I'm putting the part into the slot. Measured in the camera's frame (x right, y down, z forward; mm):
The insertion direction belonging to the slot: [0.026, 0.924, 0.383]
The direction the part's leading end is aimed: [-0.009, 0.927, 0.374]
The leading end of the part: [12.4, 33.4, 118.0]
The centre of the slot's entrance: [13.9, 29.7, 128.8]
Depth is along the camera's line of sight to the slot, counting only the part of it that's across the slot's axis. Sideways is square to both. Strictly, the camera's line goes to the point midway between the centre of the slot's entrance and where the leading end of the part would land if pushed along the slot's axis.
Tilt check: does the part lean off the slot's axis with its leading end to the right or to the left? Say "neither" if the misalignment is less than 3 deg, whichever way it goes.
neither
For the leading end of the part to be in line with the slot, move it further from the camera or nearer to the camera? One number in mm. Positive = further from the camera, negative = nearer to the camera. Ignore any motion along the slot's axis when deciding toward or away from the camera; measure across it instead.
11.5
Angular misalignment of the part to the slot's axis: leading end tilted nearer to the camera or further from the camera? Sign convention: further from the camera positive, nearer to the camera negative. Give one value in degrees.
-1
